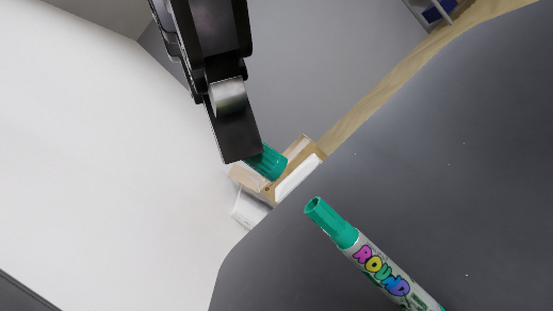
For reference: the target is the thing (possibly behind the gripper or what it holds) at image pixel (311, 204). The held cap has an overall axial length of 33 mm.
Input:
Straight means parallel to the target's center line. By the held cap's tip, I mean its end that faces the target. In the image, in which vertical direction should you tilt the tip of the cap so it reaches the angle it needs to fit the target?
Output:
Down
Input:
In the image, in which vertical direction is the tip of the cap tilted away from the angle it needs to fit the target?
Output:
Up
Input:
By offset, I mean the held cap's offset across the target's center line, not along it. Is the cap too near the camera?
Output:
No
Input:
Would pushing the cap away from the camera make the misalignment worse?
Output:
Yes
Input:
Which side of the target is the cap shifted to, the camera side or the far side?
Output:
The far side, 8.8 mm.
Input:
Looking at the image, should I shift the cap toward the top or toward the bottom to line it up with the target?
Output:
Shift it toward the bottom of the image.
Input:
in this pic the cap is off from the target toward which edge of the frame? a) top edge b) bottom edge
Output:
a
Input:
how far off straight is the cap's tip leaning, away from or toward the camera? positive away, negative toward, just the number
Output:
+3°
